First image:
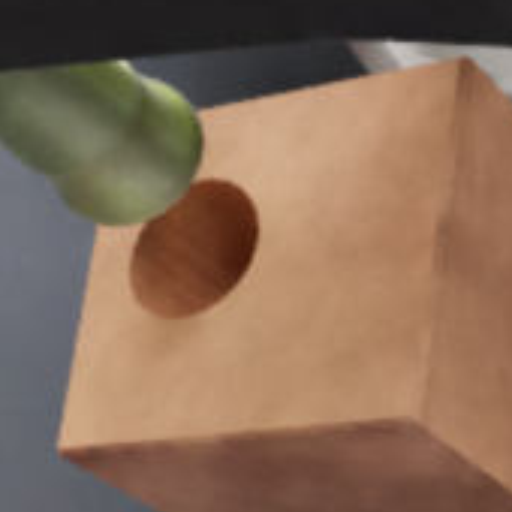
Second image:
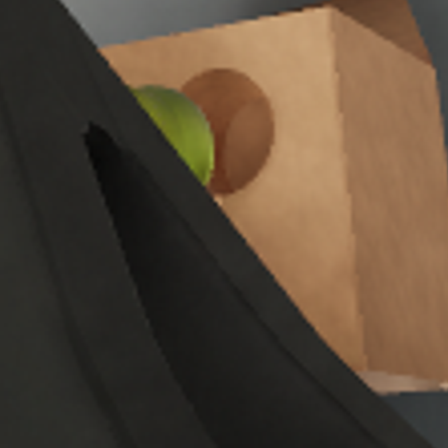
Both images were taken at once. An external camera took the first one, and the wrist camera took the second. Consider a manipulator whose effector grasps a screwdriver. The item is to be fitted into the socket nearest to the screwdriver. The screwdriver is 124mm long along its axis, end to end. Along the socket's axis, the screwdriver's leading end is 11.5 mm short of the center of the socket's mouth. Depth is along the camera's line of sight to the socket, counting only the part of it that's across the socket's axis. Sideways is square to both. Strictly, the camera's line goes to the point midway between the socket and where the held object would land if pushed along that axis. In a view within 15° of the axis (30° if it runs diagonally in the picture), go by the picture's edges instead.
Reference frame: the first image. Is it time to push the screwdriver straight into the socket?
No. Move the screwdriver 2.8 mm down in the image and 3.2 mm away from the camera. Then guide it straight in.
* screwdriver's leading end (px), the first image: (148,167)
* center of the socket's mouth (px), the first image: (192,250)
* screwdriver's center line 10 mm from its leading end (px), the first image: (63,99)
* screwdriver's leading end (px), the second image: (166,156)
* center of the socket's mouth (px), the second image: (217,131)
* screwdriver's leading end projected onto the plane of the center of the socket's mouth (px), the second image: (224,176)
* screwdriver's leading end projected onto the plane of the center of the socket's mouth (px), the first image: (239,238)
